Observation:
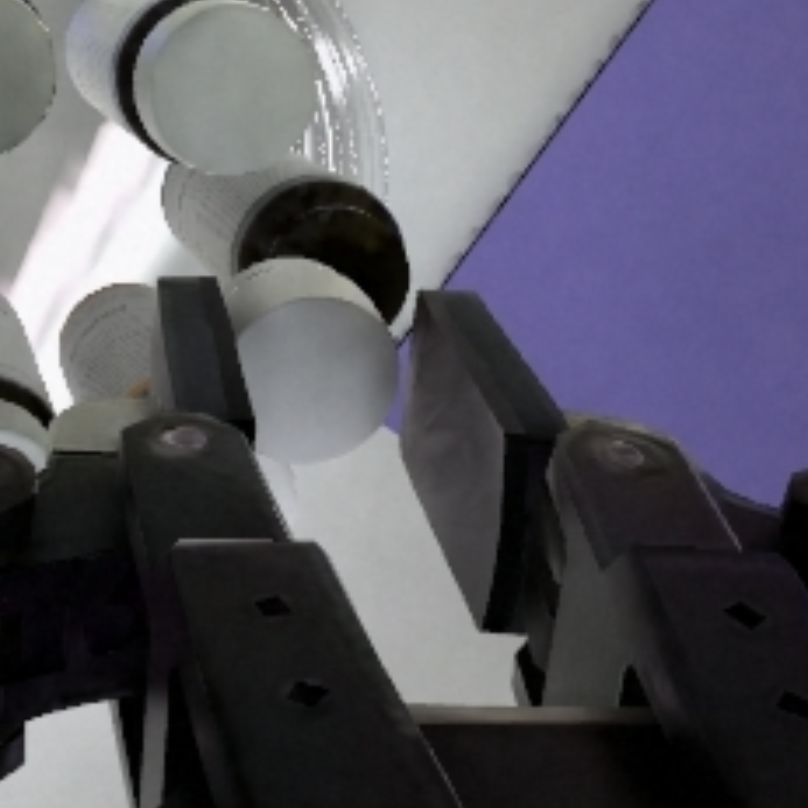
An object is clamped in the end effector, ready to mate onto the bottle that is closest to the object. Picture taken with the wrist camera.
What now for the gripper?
Swing the object's back end 8° toward the top of the picture, pivoting on its leading end. Shift the object 11.5 mm to the right and 3.7 mm toward the top of the picture. Then slide it straight on.

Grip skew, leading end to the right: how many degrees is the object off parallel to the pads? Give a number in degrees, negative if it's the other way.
-5
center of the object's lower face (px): [282, 336]
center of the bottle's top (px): [343, 280]
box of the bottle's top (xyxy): [275, 212, 410, 348]
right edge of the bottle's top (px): [410, 278]
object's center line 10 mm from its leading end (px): [303, 369]
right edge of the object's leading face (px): [365, 333]
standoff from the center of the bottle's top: 12.5 mm
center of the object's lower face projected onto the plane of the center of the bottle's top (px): [257, 310]
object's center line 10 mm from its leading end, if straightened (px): [305, 358]
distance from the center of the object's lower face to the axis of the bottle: 12.0 mm
